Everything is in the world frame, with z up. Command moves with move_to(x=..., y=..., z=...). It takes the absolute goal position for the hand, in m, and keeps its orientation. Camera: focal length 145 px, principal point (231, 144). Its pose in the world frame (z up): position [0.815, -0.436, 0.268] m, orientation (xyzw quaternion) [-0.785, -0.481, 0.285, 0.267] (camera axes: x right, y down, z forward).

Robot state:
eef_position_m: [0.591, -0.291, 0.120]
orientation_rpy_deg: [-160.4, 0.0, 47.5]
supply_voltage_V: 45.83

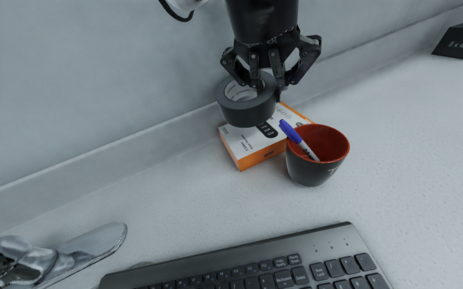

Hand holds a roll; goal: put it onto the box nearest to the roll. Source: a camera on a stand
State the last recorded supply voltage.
45.83 V

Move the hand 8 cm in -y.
move_to(x=0.591, y=-0.371, z=0.120)
